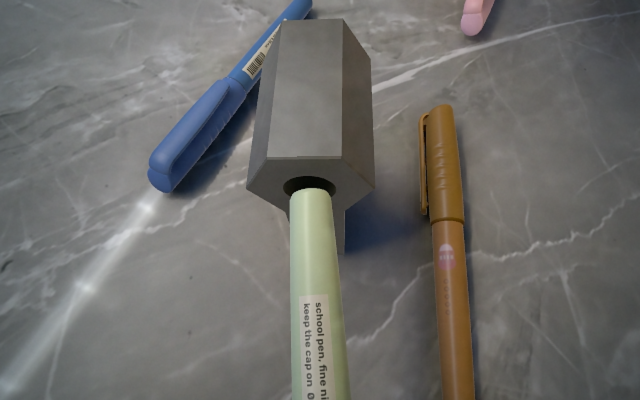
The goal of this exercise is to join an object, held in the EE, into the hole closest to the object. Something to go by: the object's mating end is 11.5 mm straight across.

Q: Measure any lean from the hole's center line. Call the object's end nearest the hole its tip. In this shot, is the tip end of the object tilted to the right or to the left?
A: It's tilted to the left.
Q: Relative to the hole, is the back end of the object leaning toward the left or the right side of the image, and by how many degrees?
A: Toward the right side, 6 degrees
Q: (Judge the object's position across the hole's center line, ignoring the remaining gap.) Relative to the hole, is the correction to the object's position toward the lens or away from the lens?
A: Away from the lens
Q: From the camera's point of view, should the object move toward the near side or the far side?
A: Toward the far side.
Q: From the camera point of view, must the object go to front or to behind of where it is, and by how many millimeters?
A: To behind, 10 mm
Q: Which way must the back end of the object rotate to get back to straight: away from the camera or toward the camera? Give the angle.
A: Toward the camera, 5°
